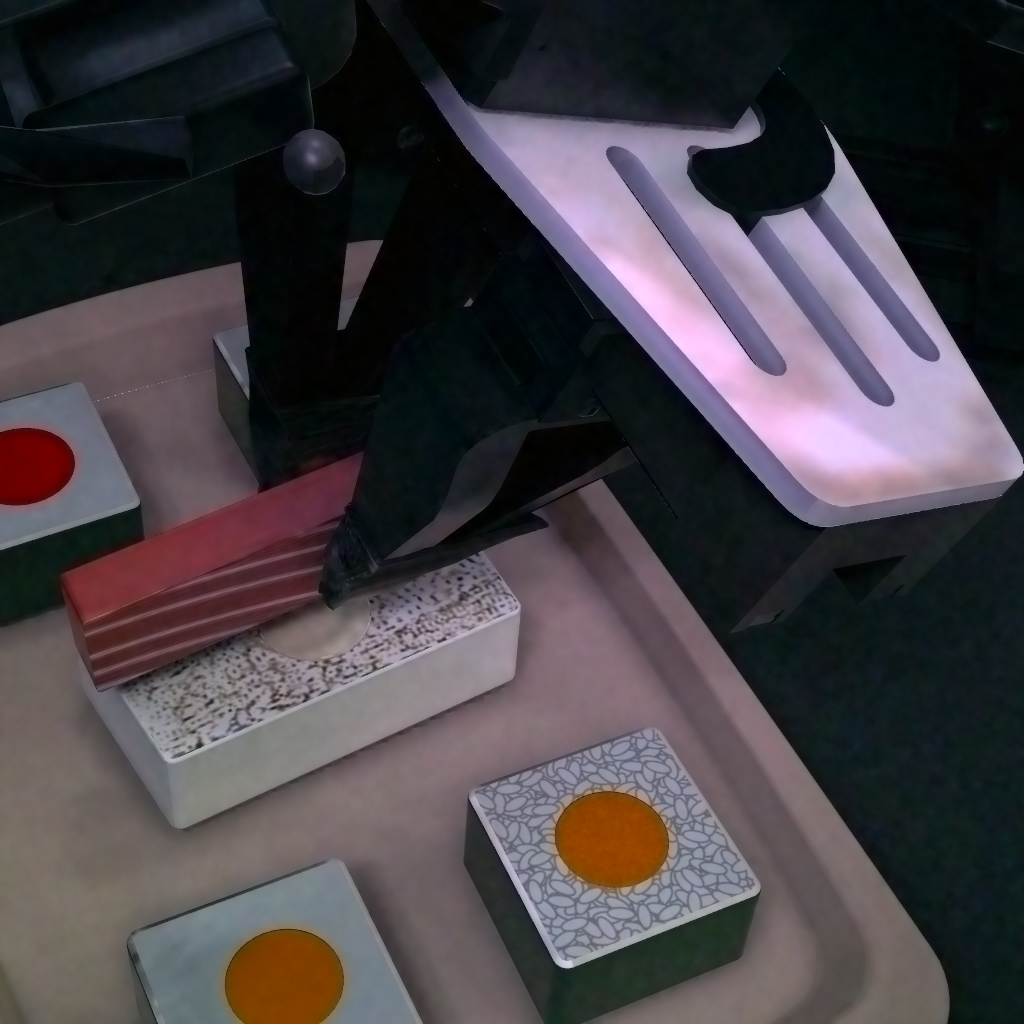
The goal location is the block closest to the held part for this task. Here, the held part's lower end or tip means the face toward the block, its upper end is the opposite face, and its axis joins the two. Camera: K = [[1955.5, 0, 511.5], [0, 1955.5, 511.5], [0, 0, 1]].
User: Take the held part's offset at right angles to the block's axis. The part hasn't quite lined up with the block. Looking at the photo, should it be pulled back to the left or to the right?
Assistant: It should be pulled back to the right.
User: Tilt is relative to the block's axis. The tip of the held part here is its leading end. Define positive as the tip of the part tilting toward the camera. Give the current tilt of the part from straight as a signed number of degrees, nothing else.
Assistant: -12
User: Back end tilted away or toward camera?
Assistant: toward
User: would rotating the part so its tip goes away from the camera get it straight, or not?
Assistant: no
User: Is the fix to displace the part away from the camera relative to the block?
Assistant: Yes
